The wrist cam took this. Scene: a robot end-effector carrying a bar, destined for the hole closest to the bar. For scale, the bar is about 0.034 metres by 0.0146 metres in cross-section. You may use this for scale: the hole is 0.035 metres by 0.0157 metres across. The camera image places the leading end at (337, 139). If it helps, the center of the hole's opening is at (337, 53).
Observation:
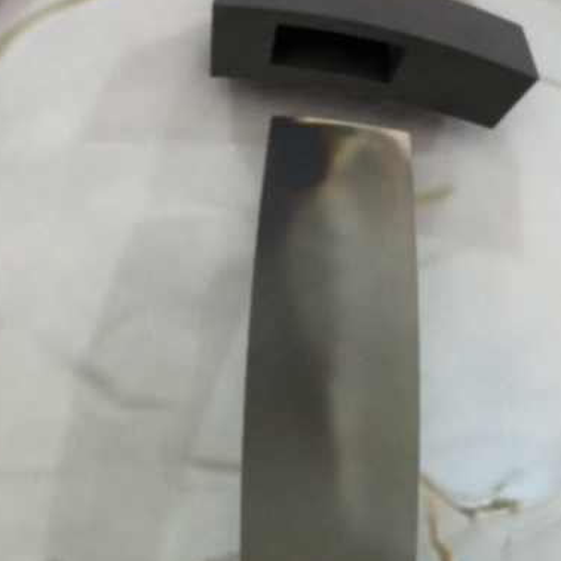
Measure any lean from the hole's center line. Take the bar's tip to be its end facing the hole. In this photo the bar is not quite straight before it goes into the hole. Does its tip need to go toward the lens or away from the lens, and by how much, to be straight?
Toward the lens, 2°
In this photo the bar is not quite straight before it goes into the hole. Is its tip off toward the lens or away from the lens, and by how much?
Away from the lens, 2°
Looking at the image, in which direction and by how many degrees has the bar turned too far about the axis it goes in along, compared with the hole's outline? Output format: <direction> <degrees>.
counterclockwise 4
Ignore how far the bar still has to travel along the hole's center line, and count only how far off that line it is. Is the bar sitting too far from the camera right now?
Yes
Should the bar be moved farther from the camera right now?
No
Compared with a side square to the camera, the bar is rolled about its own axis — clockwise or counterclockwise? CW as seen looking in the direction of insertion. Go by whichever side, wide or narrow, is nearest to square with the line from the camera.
Clockwise
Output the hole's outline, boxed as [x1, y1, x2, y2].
[269, 23, 408, 83]
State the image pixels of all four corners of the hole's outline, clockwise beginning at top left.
(276, 23), (408, 48), (390, 83), (269, 64)
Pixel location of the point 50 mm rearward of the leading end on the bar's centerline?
(331, 312)
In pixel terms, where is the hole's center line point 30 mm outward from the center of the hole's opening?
(334, 126)
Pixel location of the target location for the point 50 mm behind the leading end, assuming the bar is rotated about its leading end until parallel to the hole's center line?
(331, 316)
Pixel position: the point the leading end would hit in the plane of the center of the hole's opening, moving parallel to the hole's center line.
(339, 72)
